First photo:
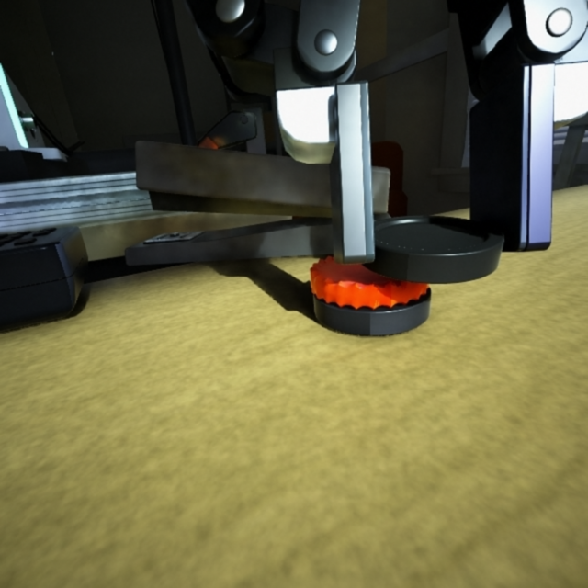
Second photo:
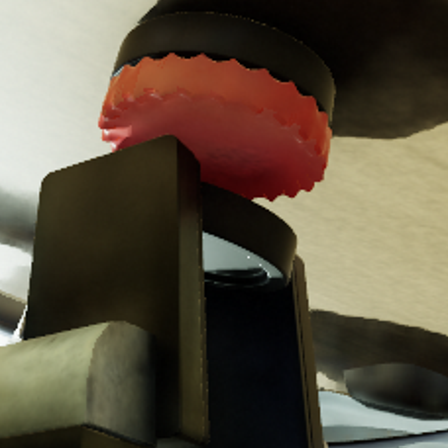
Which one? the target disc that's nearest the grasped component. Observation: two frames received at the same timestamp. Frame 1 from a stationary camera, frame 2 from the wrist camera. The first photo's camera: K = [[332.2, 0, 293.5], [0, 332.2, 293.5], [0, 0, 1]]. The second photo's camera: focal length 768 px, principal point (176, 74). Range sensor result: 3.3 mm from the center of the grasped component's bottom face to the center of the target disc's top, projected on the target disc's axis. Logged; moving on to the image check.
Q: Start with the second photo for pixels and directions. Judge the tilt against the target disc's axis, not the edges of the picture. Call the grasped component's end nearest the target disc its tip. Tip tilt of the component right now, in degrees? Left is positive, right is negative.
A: -3°
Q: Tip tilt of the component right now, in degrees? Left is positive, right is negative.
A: -3°
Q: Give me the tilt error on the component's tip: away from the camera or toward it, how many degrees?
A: Toward the camera, 4°
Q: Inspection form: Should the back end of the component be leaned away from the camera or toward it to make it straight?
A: The back end should be leaned 4° toward the camera.
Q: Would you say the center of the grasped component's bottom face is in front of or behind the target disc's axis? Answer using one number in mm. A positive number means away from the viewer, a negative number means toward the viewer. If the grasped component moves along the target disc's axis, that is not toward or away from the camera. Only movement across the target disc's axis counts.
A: +14.8
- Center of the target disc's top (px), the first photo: (367, 264)
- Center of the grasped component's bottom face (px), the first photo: (423, 257)
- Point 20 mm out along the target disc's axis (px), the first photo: (366, 188)
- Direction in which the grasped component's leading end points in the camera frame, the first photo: [0.07, 0.89, 0.44]
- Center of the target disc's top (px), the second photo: (209, 154)
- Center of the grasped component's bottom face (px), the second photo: (194, 213)
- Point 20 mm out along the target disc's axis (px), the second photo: (176, 297)
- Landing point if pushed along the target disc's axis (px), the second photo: (199, 193)
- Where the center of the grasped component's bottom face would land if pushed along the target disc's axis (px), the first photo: (422, 270)
